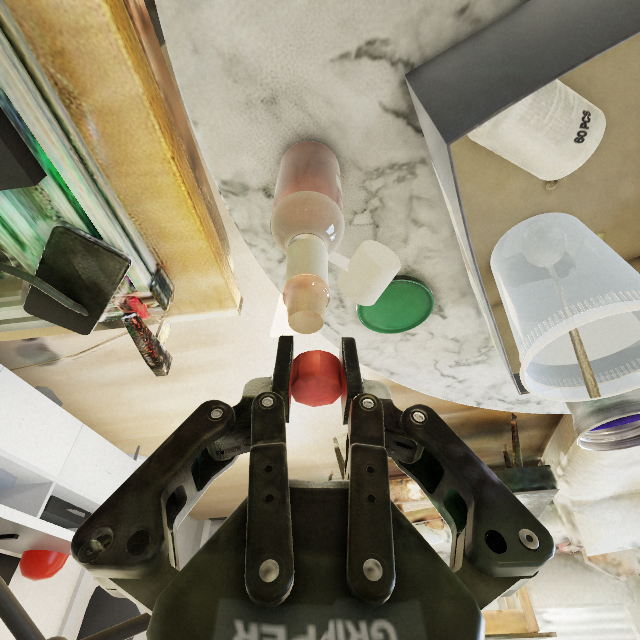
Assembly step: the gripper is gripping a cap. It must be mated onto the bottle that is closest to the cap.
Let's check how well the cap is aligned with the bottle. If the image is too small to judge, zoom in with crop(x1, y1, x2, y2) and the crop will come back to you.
crop(240, 260, 390, 410)
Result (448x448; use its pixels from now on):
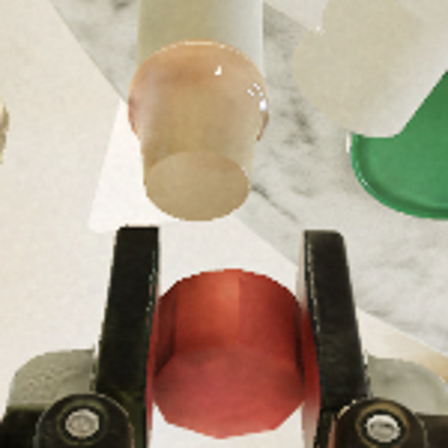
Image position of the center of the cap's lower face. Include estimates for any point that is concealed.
(227, 319)
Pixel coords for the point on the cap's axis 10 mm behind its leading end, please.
(227, 369)
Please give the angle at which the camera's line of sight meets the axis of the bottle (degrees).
47 degrees
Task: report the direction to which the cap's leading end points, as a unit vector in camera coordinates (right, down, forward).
[0.00, -0.68, 0.73]
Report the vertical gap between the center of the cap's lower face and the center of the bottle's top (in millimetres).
21.9 mm
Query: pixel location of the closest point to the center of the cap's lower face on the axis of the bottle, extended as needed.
(194, 290)
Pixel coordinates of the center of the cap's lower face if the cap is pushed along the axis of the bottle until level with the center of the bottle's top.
(227, 217)
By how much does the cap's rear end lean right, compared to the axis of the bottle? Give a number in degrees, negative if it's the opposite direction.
0
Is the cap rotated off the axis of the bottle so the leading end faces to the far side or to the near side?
far side
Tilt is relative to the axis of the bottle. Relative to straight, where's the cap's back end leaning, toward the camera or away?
It's leaning toward the camera.
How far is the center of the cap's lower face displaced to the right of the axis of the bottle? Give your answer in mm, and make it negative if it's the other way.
5.3
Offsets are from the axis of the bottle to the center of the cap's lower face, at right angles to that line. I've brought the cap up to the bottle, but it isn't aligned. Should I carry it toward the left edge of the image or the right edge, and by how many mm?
The left edge, 5.3 mm
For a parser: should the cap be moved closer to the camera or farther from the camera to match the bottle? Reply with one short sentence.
It should be moved closer to the camera.
